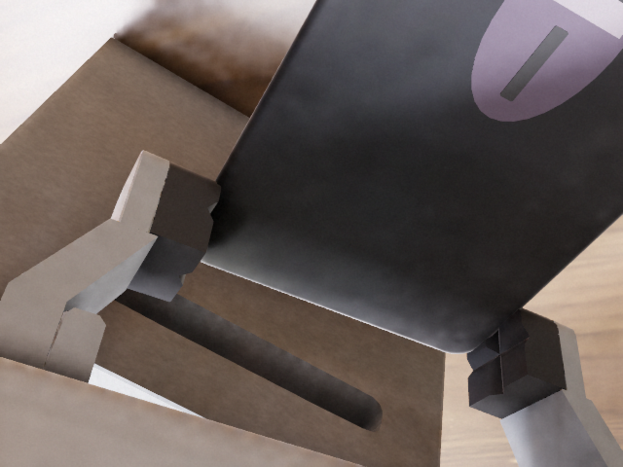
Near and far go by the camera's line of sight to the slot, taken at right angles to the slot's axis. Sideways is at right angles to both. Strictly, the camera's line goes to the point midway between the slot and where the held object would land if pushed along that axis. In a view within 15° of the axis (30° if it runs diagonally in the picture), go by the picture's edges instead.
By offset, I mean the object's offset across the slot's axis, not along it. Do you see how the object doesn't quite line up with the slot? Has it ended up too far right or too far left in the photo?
It's ended up too far right.
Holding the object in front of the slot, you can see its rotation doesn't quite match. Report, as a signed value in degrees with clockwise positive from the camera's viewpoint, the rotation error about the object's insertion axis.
-11 degrees
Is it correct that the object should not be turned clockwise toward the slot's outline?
No
